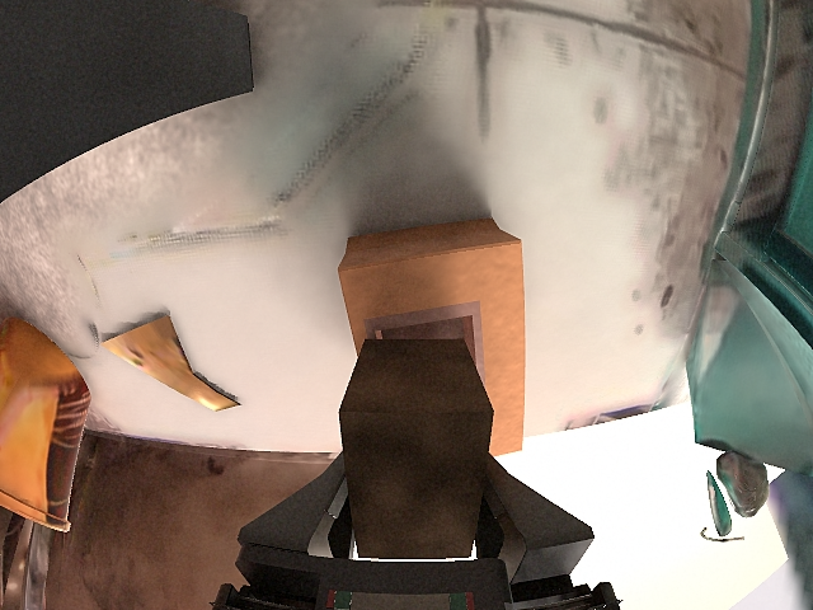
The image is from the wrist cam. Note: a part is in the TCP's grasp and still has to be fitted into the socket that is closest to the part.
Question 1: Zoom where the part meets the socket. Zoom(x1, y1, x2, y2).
zoom(240, 220, 580, 560)
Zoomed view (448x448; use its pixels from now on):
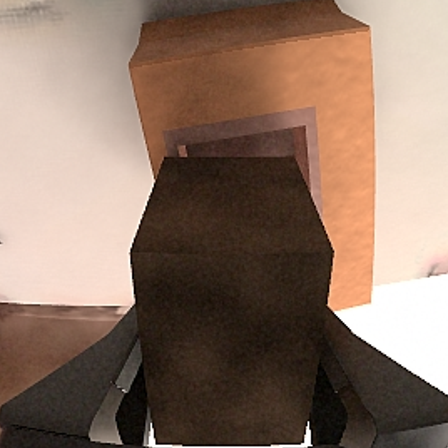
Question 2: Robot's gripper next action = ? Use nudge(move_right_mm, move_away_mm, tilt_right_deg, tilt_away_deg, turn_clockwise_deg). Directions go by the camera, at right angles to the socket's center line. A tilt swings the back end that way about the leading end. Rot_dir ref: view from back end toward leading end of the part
nudge(12.2, -4.0, 3, 7, -9)
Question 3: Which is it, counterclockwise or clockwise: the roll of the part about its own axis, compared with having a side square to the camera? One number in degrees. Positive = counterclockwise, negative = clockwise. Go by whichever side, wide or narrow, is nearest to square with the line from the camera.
-1
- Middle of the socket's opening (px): (254, 220)
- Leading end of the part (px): (229, 247)
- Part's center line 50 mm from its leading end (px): (230, 324)
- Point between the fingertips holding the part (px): (229, 308)
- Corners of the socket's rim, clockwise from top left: (177, 146), (305, 125), (315, 279), (210, 297)
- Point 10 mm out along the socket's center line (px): (257, 234)
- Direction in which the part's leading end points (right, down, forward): [0.01, -0.24, 0.97]
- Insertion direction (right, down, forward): [-0.06, -0.35, 0.94]
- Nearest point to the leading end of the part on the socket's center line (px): (257, 234)
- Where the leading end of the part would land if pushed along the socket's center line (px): (227, 233)
